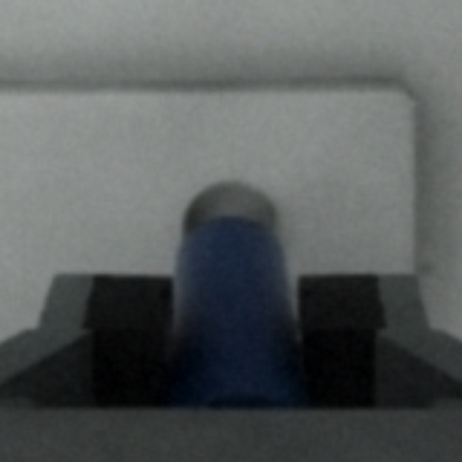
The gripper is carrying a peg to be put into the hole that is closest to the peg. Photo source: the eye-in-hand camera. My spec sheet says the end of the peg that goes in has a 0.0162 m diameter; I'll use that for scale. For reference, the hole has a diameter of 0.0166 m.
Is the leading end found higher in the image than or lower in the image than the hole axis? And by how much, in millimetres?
4.8 mm higher
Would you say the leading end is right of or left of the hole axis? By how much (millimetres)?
0.9 mm left
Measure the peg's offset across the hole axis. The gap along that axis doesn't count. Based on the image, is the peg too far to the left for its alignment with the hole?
Yes
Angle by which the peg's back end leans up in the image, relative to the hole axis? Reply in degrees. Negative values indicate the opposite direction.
-9
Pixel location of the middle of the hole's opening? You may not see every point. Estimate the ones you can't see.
[231, 231]
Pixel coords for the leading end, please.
[230, 269]
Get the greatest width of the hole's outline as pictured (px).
100
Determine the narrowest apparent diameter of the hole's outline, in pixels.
97
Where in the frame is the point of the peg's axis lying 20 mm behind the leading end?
[234, 336]
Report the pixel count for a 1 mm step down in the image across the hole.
5.9
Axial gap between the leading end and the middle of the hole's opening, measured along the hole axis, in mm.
Hard to tell when looking along the axis: probably 28 to 54 mm. A look from the side would settle it.
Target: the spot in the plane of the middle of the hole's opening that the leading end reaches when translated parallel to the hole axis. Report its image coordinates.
[226, 202]
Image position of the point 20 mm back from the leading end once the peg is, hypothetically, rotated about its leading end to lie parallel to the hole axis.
[233, 312]
